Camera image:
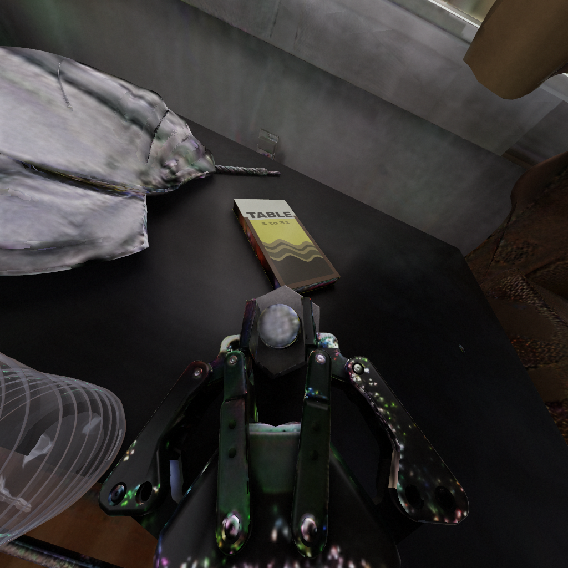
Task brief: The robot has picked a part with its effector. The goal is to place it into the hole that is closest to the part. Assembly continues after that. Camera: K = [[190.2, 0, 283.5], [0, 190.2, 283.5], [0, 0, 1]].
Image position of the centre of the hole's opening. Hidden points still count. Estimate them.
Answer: x=279, y=326

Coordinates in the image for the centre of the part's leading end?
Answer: x=280, y=328

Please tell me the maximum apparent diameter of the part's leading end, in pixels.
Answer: 43

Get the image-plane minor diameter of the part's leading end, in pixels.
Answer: 41

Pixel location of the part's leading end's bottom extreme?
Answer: x=280, y=350

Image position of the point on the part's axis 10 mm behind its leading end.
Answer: x=279, y=326

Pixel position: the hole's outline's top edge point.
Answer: x=279, y=304

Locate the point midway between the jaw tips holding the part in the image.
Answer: x=280, y=305

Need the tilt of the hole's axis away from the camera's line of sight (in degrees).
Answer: 14

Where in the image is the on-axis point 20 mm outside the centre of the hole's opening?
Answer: x=274, y=321

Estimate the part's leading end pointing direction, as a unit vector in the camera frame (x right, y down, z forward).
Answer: [0.07, 0.35, 0.93]

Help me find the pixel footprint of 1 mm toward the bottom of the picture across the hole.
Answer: 1.3

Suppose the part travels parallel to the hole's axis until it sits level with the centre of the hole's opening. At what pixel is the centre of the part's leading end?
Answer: x=281, y=328

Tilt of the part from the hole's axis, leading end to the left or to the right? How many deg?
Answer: 5 deg left

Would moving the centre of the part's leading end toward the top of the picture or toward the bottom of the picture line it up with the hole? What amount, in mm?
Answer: 1.9 mm up

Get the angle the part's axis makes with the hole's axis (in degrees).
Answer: 5
